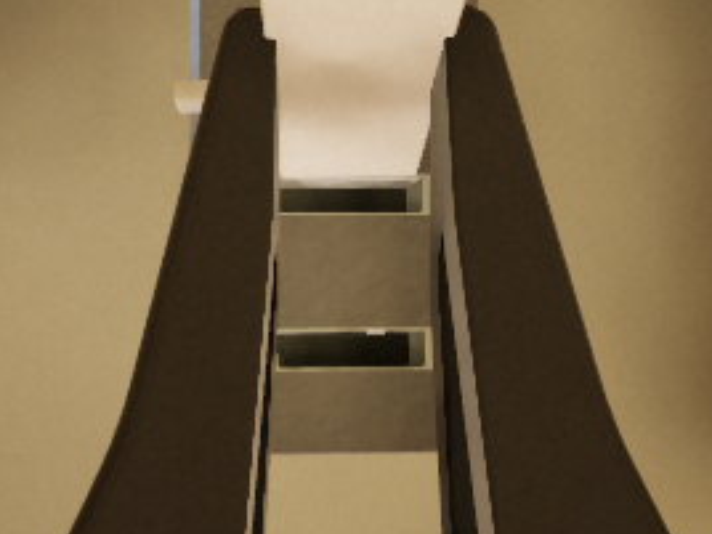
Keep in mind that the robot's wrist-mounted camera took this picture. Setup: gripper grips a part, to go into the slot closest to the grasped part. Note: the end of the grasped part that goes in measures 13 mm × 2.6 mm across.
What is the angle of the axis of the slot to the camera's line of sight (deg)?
8.4°
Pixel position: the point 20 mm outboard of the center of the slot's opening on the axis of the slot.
(376, 172)
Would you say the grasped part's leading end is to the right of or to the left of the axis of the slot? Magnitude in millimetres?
Left, 0.3 mm
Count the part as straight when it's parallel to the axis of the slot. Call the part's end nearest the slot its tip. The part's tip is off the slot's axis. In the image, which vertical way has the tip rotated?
Down
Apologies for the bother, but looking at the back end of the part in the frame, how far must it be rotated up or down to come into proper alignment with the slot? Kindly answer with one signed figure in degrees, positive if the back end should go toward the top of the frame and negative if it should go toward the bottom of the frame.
-4.8°
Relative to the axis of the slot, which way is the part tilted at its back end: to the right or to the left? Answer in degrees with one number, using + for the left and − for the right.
5.9
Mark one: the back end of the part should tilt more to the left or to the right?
right
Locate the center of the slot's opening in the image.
(349, 194)
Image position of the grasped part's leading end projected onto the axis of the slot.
(351, 193)
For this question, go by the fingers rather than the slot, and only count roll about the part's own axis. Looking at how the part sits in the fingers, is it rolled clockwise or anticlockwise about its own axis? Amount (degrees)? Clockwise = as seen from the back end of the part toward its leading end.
Anticlockwise, 0.6°
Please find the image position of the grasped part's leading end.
(347, 163)
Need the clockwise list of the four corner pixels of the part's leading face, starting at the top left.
(278, 150), (416, 149), (417, 176), (278, 177)
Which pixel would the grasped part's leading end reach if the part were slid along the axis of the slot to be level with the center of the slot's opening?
(346, 164)
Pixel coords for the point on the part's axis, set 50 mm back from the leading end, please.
(352, 21)
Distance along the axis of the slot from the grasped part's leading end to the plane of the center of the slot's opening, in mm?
Hard to tell from nearly end-on: probably 0 to 13 mm. A look from the side would help.
